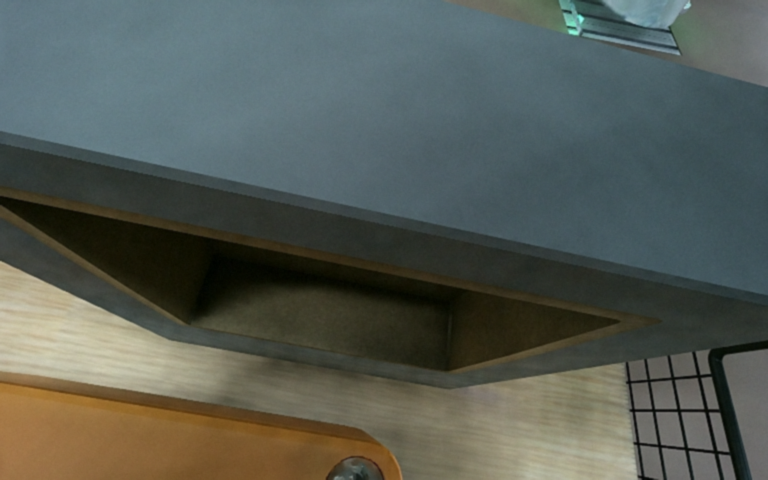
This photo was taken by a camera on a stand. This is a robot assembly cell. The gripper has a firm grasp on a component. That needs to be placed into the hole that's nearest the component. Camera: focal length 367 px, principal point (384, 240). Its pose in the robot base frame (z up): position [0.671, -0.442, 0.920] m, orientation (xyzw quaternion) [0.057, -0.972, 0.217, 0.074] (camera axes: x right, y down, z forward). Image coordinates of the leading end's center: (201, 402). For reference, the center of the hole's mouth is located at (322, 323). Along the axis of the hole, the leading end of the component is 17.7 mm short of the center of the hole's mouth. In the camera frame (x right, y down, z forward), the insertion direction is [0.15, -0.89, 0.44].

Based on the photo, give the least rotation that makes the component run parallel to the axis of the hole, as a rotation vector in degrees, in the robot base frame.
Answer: [0, 0, 0]
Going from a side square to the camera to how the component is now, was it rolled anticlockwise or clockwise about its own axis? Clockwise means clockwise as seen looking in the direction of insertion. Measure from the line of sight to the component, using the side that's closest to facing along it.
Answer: Anticlockwise
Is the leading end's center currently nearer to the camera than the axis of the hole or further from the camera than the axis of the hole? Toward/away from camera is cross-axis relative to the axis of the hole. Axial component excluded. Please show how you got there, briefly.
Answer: Leading end at (201, 402), hole at (322, 323)
Gap along the axis ≈ 17.7 mm
Pushed straight in, it lands at (231, 315)
Its miss has a component of 11.3 px further from the camera
Scale that way ≈ 0.94 px/mm
Offset = 11.3 / 0.94 = 12.0 mm
Answer: Further
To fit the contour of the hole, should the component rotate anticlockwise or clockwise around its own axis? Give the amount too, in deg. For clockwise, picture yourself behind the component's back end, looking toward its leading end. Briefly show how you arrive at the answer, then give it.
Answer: Across its leading end, its midline runs from (22, 372) to (372, 430)
Matched to the hole, that would run from (18, 372) to (371, 429)
So it's rolled about 2° anticlockwise
Answer: Clockwise, 2°
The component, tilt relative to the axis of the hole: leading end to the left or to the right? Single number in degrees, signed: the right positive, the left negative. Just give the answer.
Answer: 0
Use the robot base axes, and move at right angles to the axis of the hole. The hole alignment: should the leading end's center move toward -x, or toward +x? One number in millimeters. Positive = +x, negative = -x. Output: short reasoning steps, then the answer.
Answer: Move to the right ≈ 18.6 mm, along [-0.99, 0.07, -0.15]
Move further from the camera ≈ -12.1 mm, along [0.15, -0.01, -0.99]
x: 18.6 × -0.99 + -12.1 × 0.15 = -20.2 mm
Answer: -20.2
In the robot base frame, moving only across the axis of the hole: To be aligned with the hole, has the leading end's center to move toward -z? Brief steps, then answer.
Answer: Move to the right ≈ 18.6 mm, along [-0.99, 0.07, -0.15]
Move further from the camera ≈ -12.1 mm, along [0.15, -0.01, -0.99]
z: 18.6 × -0.15 + -12.1 × -0.99 = 9.2 mm
Answer: No
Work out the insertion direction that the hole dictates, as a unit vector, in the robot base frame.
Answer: [-0.07, -1.00, 0.00]
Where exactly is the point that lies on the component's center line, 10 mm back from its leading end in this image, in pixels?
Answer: (182, 459)
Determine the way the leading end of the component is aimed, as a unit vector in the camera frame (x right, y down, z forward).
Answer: [0.15, -0.89, 0.44]
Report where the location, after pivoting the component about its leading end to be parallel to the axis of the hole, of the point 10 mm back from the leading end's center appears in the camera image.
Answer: (182, 460)
